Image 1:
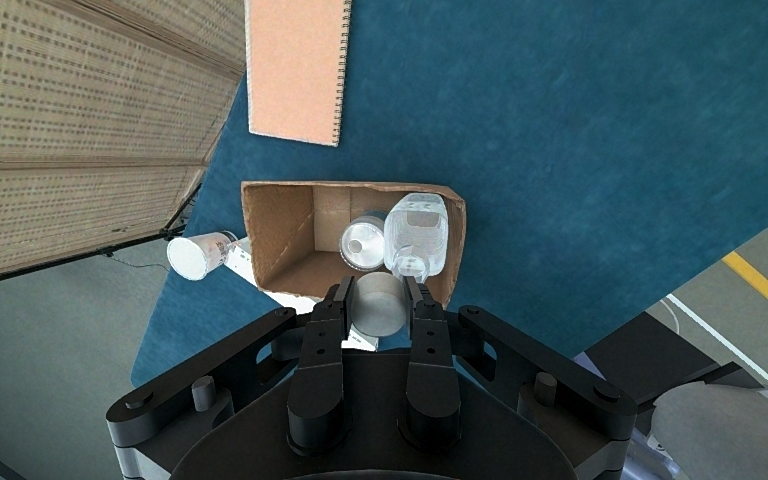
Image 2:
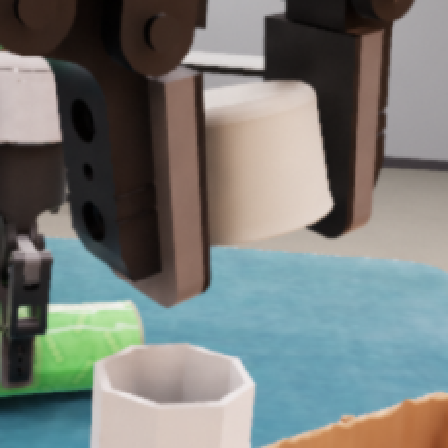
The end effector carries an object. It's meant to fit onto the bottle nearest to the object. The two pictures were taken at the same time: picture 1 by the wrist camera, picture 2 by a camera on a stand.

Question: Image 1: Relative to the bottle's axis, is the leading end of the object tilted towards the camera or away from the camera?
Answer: Towards

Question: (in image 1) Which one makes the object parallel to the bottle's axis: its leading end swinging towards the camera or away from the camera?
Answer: Away

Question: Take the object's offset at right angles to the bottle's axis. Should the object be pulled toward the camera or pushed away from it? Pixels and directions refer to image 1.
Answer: pulled

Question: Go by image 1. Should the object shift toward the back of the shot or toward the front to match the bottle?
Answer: Toward the front
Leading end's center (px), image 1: (379, 293)
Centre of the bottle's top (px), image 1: (409, 271)
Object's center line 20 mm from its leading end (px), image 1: (378, 316)
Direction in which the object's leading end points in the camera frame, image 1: [-0.01, -0.43, 0.90]
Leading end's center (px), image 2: (240, 217)
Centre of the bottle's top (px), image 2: (173, 372)
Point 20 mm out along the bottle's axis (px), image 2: (183, 254)
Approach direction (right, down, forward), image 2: [-0.08, 0.97, 0.22]
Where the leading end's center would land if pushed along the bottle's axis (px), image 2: (229, 342)
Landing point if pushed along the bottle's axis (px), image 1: (386, 277)

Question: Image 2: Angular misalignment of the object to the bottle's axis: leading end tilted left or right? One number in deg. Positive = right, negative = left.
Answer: 14

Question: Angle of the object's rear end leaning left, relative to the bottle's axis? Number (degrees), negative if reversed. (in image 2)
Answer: 14

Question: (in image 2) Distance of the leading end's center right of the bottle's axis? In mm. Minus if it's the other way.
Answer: 9

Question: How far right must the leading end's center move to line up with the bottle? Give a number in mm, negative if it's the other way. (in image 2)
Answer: -9
